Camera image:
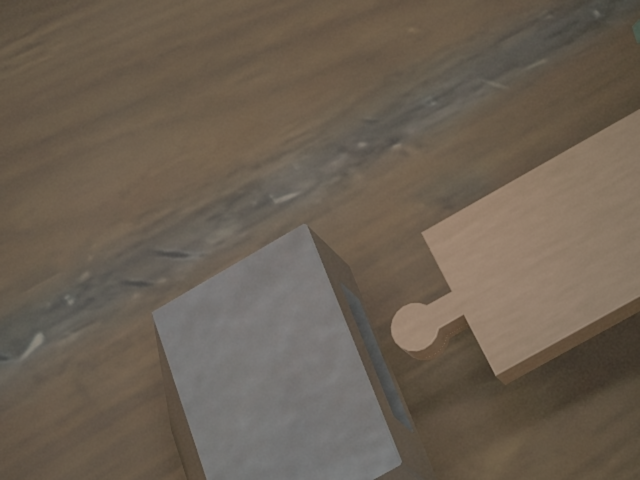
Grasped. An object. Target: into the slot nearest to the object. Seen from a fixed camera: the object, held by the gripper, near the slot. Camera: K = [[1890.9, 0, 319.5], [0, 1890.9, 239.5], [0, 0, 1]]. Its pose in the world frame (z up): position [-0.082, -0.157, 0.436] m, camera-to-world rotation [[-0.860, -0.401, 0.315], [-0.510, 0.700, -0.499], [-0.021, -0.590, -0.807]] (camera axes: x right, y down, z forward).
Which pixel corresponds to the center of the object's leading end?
(399, 343)

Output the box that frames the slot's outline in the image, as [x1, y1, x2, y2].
[338, 279, 414, 434]

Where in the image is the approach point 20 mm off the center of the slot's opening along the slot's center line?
(449, 314)

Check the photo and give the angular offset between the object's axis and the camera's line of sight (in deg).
82

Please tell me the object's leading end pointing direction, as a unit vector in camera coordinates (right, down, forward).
[-0.86, 0.49, 0.14]

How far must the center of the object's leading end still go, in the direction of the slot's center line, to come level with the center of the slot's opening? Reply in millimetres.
7.0 mm

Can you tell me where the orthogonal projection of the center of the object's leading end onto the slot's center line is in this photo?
(401, 341)

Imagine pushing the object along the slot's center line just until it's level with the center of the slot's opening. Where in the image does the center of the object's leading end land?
(373, 358)

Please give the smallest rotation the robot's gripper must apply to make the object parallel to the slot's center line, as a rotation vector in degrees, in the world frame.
[-3, 1, -1]

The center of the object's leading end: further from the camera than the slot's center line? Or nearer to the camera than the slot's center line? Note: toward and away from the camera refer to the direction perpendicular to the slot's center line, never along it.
Nearer

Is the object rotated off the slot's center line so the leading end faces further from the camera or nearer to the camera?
Nearer

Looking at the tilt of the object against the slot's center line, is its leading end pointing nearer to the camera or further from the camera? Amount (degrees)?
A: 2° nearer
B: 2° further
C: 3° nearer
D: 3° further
C

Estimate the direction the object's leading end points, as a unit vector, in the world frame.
[0.59, 0.71, -0.39]

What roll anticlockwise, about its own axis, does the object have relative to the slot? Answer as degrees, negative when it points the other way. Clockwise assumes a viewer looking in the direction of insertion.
13
